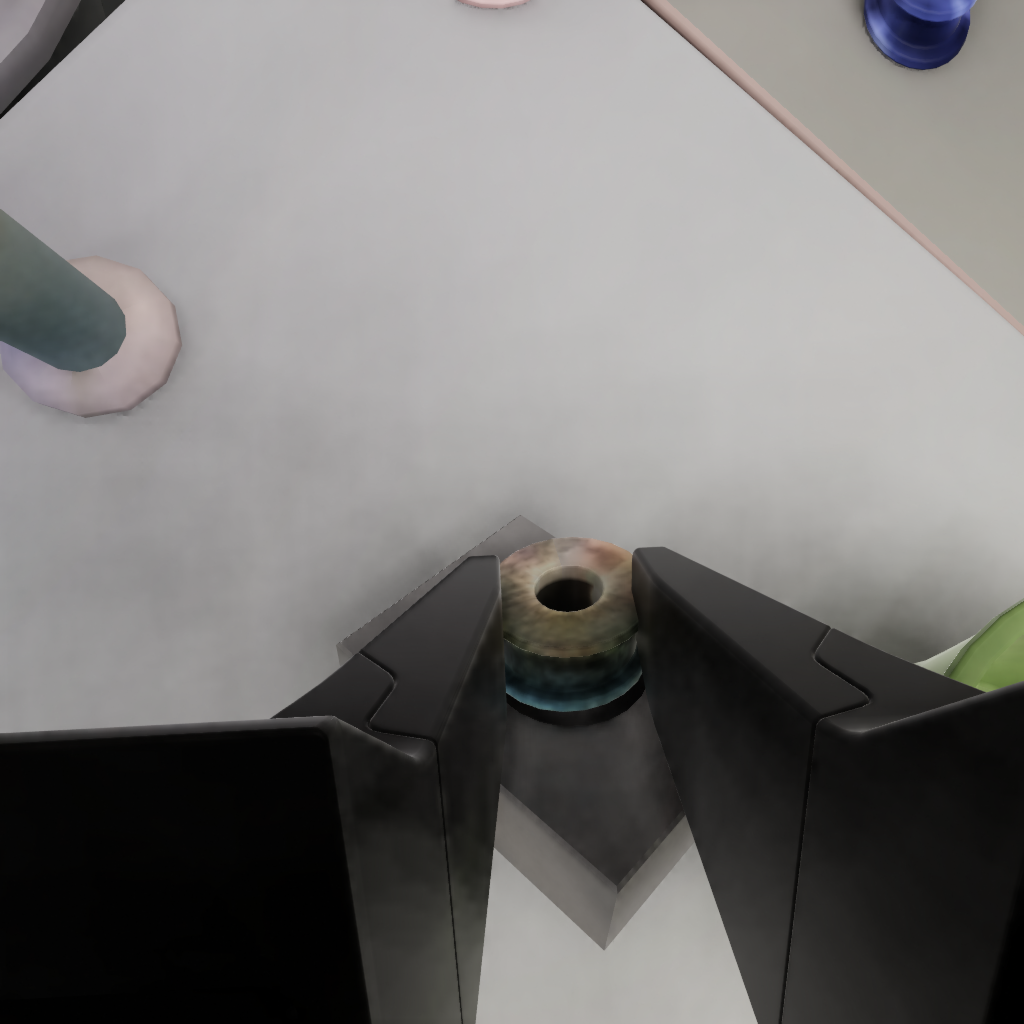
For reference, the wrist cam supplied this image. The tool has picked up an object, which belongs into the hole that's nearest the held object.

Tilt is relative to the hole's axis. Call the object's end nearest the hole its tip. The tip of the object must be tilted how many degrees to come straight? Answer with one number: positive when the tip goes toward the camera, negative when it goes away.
-5°

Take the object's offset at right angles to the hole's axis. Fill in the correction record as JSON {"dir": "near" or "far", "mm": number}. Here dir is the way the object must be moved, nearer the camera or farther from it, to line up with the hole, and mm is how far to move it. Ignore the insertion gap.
{"dir": "far", "mm": 2.8}

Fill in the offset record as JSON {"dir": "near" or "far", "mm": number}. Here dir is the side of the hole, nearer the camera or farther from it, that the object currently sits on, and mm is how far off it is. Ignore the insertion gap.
{"dir": "near", "mm": 2.8}

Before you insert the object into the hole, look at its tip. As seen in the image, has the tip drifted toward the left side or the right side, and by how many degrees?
The right side, 7 degrees

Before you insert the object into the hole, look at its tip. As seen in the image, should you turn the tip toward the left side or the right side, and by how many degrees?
The left side, 7 degrees

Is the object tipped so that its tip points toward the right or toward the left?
Its tip points toward the right.
